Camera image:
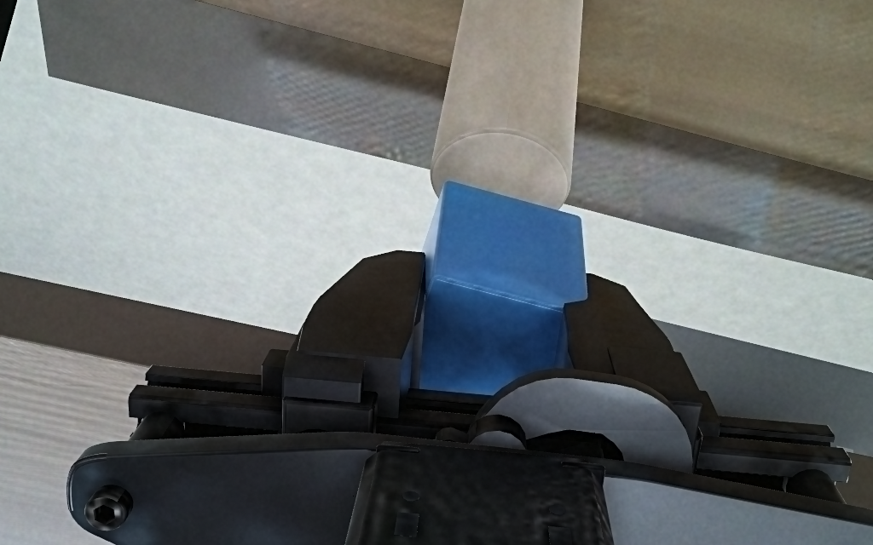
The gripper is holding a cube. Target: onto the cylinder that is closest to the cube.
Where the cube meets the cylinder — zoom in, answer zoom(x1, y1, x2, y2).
zoom(300, 90, 690, 480)
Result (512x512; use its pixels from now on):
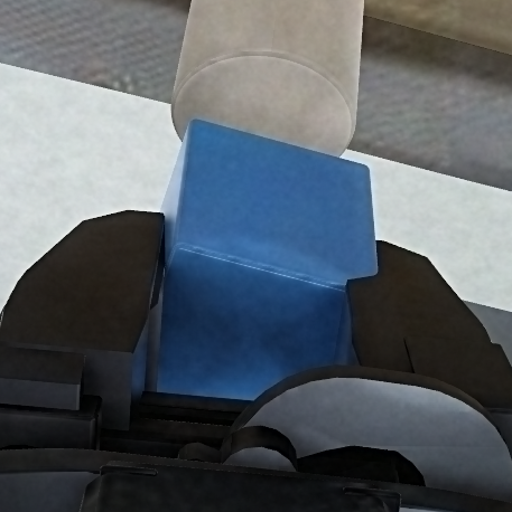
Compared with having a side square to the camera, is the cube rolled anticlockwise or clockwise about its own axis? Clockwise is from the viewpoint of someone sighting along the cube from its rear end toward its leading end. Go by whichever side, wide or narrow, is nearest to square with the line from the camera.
Clockwise
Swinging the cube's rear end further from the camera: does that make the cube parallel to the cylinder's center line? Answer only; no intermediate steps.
Yes
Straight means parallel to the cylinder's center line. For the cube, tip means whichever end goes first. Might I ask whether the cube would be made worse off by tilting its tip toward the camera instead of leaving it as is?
No
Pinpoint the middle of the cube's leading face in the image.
(252, 215)
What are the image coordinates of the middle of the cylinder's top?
(261, 123)
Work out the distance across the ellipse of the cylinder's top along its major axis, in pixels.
186 px
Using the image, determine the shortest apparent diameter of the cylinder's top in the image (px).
130 px
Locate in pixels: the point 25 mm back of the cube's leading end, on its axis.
(247, 326)
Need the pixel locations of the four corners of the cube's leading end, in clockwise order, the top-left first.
(190, 114), (371, 164), (307, 306), (142, 263)
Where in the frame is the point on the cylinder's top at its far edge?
(253, 184)
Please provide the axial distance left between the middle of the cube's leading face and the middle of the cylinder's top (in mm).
19.6 mm
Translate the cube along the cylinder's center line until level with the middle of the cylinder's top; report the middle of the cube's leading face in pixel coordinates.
(264, 123)
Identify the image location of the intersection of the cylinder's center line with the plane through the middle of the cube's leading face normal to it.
(249, 215)
